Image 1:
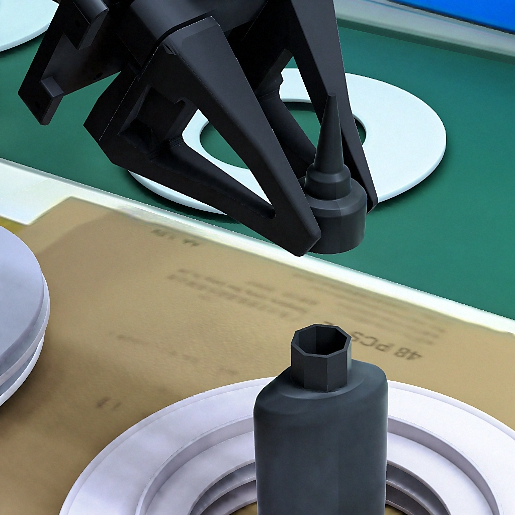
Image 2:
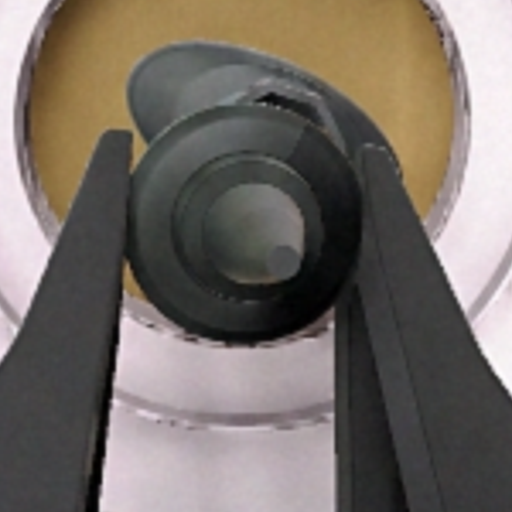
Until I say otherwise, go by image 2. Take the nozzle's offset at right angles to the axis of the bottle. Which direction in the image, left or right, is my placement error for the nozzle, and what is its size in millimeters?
Left, 7.5 mm
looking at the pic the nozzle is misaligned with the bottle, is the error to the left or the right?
to the left
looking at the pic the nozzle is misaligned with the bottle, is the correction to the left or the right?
to the right
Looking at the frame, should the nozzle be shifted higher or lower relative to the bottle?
Higher
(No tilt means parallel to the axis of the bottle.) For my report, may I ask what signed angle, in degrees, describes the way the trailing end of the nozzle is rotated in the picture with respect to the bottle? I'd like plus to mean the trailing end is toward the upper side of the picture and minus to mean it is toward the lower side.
+5°
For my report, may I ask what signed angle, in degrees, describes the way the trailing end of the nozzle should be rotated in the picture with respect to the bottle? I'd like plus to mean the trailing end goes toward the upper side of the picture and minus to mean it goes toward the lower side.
-5°
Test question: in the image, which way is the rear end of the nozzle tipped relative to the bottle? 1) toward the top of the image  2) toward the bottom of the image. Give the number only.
1
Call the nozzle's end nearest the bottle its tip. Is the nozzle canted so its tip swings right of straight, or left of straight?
Left
